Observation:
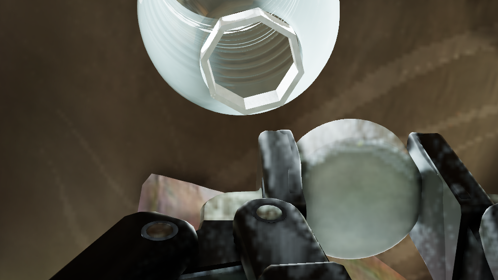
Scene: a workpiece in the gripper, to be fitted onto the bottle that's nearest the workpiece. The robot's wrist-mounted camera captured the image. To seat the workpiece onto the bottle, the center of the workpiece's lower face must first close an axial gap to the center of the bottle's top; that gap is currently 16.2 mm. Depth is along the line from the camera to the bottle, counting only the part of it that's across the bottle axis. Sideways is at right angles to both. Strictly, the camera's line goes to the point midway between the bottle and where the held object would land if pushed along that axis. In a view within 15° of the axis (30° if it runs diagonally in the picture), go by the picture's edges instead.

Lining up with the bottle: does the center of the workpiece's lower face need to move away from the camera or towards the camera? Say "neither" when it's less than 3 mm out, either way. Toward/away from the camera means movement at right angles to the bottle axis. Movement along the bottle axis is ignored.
towards
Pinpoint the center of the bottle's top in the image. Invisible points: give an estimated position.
[252, 66]
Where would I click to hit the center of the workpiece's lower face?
[346, 178]
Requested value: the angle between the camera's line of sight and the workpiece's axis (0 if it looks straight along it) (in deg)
29
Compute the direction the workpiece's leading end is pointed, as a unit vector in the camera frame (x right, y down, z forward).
[0.02, -0.40, 0.91]
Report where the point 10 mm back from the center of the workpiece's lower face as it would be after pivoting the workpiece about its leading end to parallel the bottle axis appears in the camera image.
[354, 198]
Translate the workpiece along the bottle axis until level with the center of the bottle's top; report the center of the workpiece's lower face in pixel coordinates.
[334, 150]
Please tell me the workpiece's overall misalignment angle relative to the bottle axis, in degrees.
2
